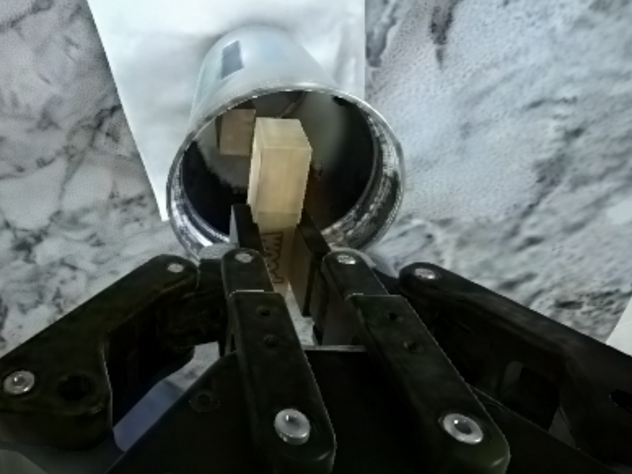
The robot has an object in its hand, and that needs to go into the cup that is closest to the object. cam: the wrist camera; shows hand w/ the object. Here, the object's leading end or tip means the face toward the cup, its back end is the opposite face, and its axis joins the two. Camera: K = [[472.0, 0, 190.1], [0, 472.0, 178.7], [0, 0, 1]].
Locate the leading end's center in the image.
[265, 210]

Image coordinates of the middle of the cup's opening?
[284, 199]

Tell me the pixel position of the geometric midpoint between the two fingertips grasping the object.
[265, 230]

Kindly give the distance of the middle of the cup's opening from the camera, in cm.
19.3 cm

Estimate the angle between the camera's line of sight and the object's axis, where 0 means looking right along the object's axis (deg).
32

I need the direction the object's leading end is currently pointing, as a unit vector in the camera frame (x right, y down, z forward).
[0.04, -0.47, 0.88]

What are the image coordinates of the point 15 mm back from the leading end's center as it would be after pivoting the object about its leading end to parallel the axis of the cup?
[270, 237]

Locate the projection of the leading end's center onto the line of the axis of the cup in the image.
[288, 217]

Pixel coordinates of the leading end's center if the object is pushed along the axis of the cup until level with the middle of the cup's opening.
[262, 193]

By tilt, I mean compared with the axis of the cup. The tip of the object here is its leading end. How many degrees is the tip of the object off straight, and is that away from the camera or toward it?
7°, away from the camera

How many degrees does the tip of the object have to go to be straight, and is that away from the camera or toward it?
7°, toward the camera

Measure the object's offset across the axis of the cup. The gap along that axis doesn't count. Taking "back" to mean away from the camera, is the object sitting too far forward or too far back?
too far forward

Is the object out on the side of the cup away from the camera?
No
